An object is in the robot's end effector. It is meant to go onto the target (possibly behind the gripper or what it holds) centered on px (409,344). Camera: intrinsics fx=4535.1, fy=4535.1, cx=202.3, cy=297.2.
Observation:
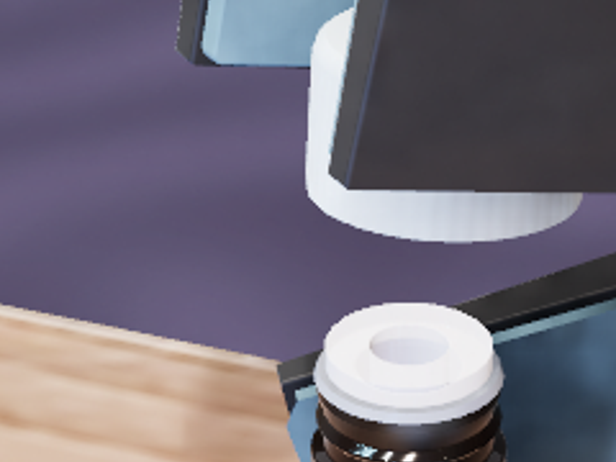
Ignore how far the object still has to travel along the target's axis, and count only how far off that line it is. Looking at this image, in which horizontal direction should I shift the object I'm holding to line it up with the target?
To the left.
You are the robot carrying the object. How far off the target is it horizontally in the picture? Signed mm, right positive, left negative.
+3.4 mm
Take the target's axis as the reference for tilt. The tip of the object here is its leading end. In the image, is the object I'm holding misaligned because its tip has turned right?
No
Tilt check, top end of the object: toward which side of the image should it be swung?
Left
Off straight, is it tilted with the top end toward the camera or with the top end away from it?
Top away
